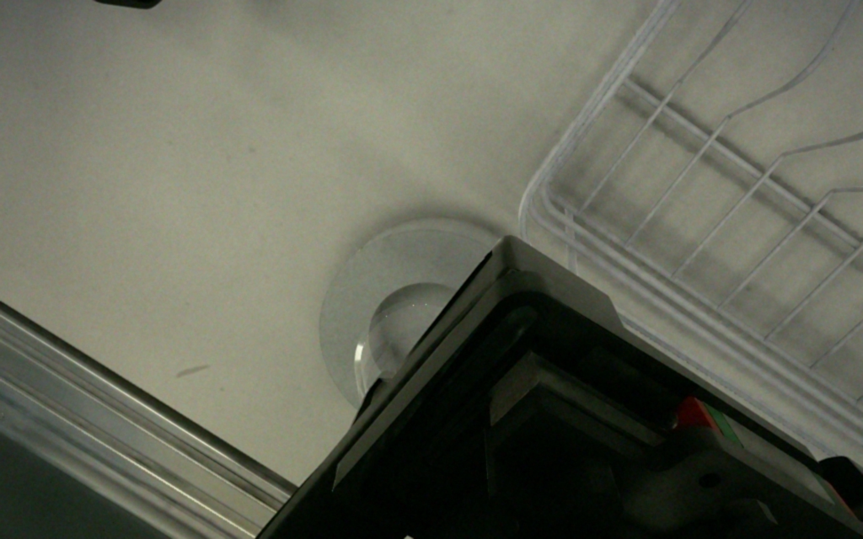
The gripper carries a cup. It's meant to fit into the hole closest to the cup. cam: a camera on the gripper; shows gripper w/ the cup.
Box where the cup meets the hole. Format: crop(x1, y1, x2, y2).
crop(310, 240, 530, 460)
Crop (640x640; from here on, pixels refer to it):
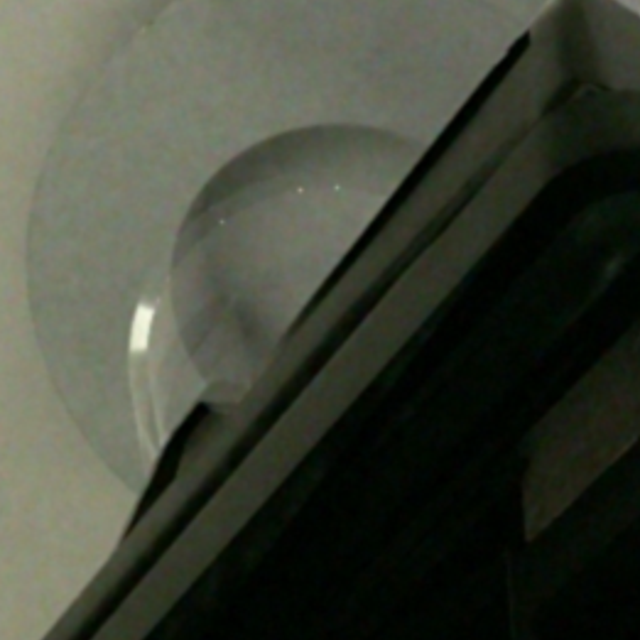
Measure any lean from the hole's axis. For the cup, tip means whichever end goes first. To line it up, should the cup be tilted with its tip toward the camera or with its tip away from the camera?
Tilt it 5° with its tip toward the camera.
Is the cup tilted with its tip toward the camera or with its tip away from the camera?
It's tilted 5° with its tip away from the camera.
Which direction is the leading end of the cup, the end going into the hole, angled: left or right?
left
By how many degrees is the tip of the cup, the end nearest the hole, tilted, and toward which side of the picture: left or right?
12° to the left
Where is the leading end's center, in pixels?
(325, 355)
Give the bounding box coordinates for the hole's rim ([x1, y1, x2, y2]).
[170, 124, 525, 455]
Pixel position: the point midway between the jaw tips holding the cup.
(414, 471)
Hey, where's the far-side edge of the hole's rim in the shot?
(299, 447)
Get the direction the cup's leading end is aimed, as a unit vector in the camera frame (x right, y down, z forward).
[-0.12, -0.25, 0.96]
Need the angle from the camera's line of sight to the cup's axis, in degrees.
26°
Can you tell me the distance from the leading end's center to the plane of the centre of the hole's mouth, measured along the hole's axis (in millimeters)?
24.5 mm
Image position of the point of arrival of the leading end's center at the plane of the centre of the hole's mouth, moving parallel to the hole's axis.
(343, 295)
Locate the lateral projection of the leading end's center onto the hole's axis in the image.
(327, 355)
